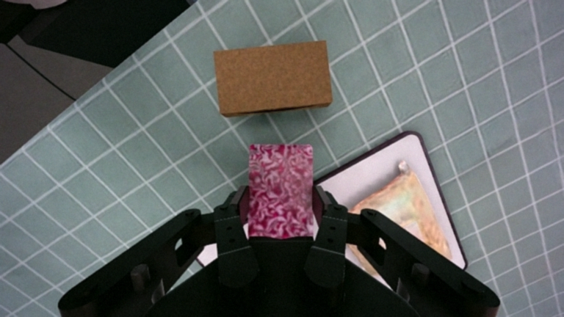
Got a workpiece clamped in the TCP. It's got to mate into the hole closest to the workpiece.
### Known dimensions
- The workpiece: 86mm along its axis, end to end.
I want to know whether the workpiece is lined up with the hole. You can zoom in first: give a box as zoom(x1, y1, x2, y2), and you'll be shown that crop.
zoom(190, 60, 400, 270)
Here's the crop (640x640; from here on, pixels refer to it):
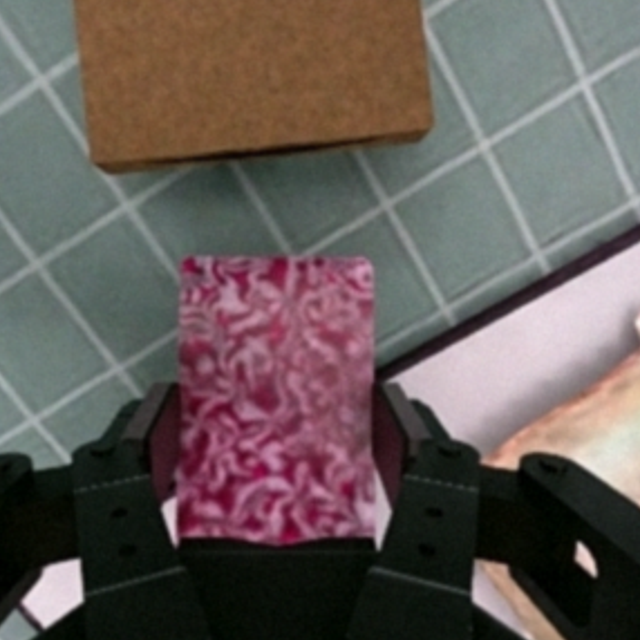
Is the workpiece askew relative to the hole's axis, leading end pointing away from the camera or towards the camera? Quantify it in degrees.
Away, 4°
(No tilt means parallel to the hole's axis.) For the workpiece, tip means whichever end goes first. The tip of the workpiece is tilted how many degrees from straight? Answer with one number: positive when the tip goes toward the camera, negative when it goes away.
-4°
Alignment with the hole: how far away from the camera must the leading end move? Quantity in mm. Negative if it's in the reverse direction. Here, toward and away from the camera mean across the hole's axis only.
-21.4
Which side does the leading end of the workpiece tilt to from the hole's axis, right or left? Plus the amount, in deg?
Right, 6°
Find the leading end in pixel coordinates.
x=276, y=256
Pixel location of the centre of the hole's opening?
x=265, y=152
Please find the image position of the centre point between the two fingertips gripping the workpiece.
x=275, y=418
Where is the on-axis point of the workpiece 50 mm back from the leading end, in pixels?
x=276, y=429
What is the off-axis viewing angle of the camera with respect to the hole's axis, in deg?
74°
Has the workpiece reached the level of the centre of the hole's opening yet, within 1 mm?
No
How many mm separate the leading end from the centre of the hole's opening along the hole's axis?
24.8 mm
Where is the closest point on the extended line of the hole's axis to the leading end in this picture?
x=275, y=249
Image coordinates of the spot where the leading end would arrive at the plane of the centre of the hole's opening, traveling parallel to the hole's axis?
x=267, y=173
